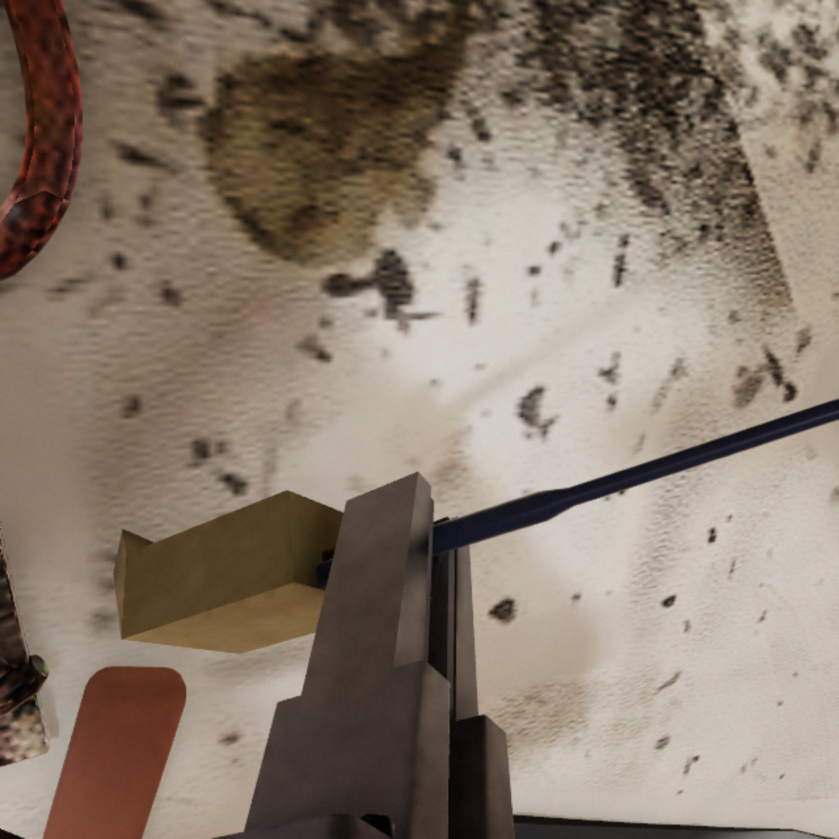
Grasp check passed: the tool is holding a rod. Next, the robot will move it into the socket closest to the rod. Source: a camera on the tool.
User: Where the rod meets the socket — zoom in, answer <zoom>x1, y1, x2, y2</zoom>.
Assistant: <zoom>240, 500, 380, 640</zoom>
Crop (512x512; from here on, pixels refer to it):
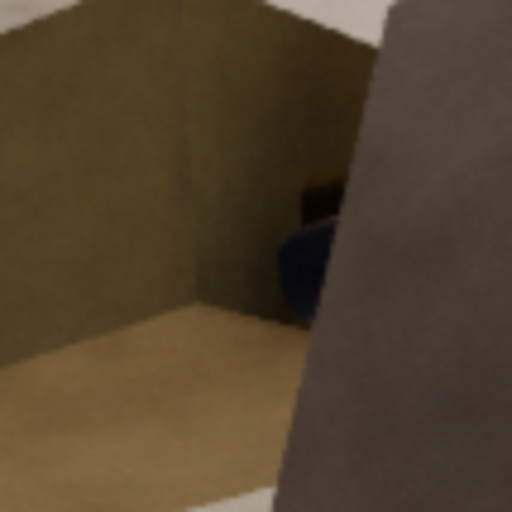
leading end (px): (307, 278)
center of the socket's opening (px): (335, 223)
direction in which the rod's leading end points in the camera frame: [-0.84, 0.34, 0.42]
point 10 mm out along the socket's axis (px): (485, 173)
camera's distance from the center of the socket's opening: 14.8 cm
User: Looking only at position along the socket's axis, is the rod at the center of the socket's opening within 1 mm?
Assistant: yes
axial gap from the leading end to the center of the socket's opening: 1 mm
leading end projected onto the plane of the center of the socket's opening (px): (297, 281)
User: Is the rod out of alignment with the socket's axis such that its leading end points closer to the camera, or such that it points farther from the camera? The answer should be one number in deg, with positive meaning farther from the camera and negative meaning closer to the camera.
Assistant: 0
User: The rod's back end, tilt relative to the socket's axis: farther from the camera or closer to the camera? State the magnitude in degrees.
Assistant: 0°
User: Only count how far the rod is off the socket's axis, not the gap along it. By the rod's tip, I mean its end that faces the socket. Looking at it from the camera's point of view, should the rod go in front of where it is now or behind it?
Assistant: behind
